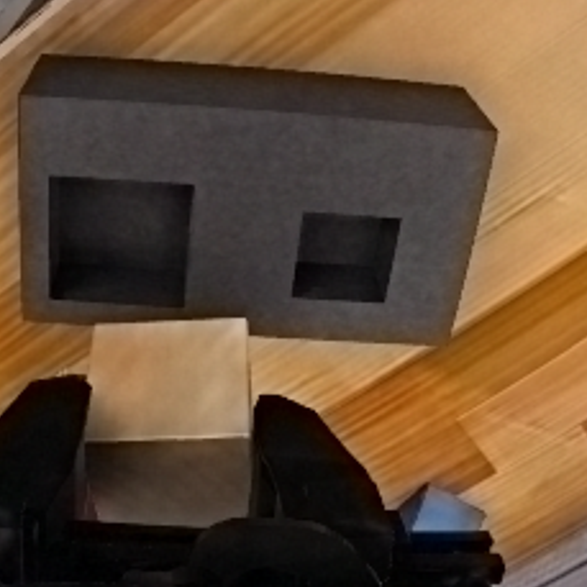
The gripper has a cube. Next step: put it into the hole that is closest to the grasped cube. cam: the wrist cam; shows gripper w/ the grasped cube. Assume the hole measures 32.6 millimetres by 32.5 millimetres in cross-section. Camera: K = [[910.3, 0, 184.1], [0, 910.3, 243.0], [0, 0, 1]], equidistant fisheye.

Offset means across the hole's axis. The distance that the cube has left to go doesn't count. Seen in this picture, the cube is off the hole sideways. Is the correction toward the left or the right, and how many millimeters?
Toward the left, 15.1 mm

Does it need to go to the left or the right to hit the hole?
left

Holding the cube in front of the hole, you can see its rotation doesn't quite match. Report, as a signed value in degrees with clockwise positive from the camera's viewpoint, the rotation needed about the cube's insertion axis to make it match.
+9 degrees

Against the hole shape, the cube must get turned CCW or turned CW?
CW

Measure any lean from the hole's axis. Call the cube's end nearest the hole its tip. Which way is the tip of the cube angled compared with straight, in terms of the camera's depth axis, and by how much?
Toward the camera, 10°

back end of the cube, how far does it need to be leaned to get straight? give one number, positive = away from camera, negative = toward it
-10°

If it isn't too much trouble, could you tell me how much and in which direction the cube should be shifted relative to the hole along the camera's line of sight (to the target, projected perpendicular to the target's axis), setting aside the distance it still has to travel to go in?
8.7 mm toward the camera

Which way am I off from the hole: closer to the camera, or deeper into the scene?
Deeper into the scene.

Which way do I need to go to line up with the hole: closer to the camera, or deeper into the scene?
Closer to the camera.

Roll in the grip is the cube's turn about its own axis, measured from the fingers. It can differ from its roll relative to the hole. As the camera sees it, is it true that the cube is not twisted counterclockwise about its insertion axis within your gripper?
No
